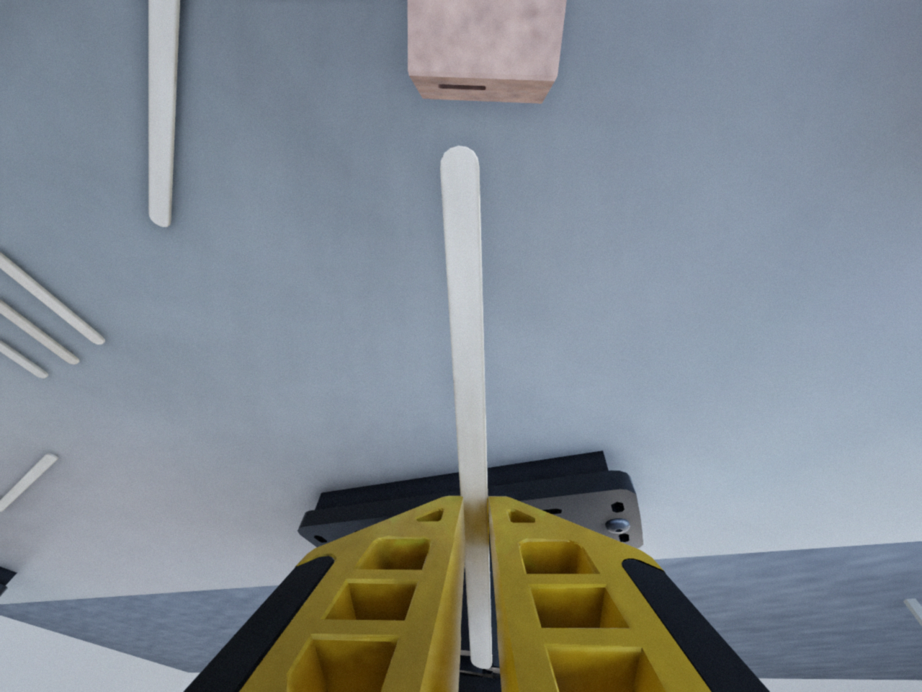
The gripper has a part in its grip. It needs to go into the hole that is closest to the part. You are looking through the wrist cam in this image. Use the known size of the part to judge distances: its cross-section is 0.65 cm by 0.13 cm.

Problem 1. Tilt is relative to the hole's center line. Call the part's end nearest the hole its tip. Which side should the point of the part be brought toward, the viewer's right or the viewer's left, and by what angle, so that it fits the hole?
The viewer's right, 5°
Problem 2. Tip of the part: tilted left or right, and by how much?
Left by 5°
